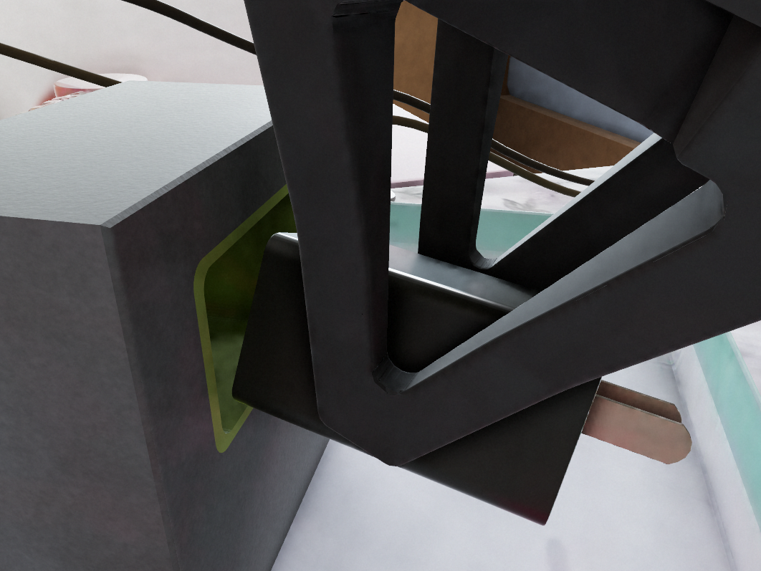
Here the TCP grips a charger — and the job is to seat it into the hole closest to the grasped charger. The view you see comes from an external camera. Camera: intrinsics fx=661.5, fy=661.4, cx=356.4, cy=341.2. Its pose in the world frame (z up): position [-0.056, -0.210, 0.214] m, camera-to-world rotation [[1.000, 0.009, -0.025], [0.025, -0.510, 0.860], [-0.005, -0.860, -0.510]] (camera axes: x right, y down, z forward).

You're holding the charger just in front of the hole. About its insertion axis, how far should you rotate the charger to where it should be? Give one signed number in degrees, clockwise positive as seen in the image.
-20°

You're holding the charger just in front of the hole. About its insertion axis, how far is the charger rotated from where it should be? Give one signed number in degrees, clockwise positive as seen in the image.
+20°

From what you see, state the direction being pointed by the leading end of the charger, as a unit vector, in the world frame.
[-0.91, 0.38, 0.14]

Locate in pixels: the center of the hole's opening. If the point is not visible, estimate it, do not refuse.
[263, 302]

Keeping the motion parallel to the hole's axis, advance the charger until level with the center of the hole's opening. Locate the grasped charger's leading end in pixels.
[264, 303]

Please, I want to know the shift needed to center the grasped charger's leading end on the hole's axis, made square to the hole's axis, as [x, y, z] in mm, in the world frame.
[-0.1, -0.4, 0.4]

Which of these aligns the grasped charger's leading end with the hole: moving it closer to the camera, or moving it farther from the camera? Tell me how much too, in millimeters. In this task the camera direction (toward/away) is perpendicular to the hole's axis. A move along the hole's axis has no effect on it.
closer, 1 mm

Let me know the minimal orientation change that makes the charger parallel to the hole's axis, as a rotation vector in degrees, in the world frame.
[-2, -8, 10]

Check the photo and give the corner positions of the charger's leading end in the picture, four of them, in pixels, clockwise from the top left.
[266, 231], [358, 233], [324, 360], [226, 403]

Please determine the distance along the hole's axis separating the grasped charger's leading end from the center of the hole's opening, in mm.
7 mm

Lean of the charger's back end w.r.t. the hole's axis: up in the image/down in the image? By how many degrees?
down, 12°

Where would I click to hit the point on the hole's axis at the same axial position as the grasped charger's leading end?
[299, 307]

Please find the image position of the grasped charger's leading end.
[300, 307]

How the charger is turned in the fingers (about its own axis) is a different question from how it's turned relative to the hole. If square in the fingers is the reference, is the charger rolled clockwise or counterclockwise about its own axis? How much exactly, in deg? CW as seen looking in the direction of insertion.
clockwise, 19°

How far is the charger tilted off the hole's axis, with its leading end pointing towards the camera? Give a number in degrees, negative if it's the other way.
-5

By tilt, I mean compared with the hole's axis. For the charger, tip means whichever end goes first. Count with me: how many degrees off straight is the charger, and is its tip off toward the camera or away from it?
5 degrees, away from the camera.
